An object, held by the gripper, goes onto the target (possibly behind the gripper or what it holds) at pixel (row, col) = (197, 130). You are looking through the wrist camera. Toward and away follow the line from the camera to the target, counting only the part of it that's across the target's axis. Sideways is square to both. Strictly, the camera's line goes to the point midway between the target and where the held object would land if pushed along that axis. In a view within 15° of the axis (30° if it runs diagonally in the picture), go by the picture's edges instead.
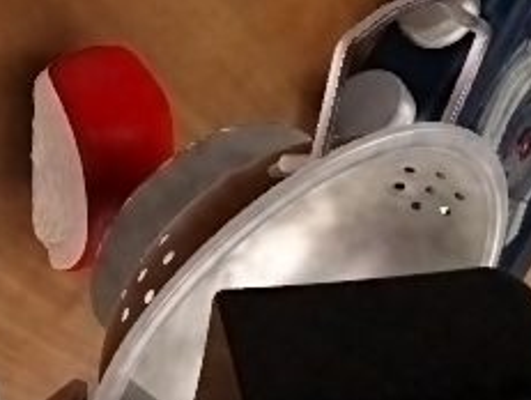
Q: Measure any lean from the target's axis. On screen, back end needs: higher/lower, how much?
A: Higher, 10°
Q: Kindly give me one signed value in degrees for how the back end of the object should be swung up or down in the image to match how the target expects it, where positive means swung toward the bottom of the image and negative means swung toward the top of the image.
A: -10°
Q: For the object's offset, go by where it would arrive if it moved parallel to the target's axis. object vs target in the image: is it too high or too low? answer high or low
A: high
